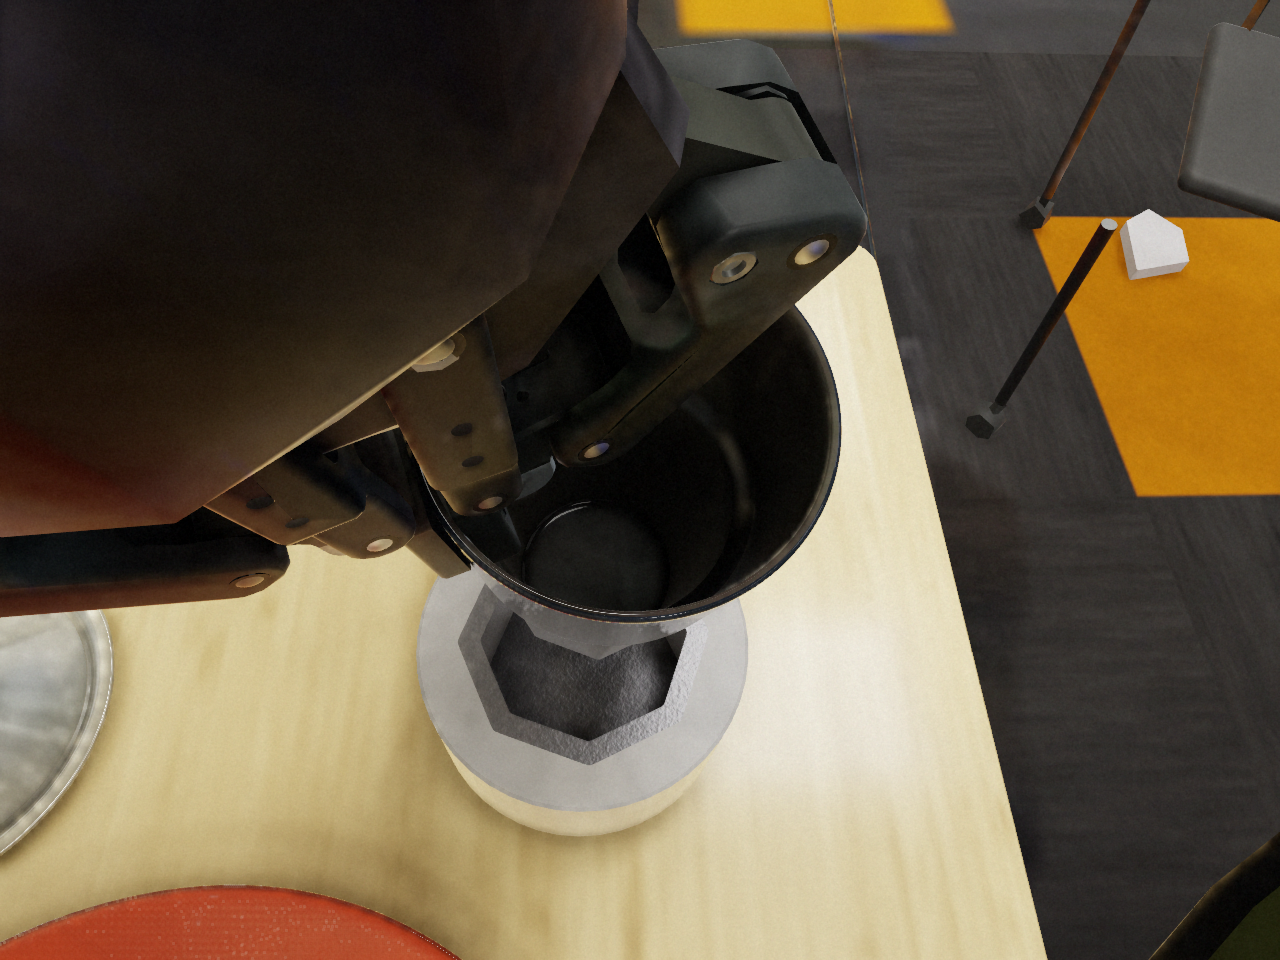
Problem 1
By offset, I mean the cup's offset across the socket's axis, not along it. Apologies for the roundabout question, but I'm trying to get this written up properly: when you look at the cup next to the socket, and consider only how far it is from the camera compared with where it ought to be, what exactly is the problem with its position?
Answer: It's too far from the camera

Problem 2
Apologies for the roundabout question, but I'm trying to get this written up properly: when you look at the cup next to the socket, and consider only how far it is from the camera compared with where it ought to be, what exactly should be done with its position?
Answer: Move it closer to the camera

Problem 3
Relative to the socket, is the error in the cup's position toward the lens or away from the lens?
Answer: Away from the lens

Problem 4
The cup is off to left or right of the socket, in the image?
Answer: Right

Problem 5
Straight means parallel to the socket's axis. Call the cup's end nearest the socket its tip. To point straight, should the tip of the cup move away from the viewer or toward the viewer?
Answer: toward

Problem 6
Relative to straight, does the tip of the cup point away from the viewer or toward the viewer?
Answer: away

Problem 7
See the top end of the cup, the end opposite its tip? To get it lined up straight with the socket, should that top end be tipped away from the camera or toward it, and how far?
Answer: Away from the camera, 11 degrees.

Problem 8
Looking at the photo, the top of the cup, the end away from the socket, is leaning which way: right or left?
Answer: right

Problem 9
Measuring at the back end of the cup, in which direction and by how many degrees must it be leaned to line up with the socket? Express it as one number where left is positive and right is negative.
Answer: +2°

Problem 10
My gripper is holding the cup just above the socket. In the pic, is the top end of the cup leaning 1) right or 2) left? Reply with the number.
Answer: 1
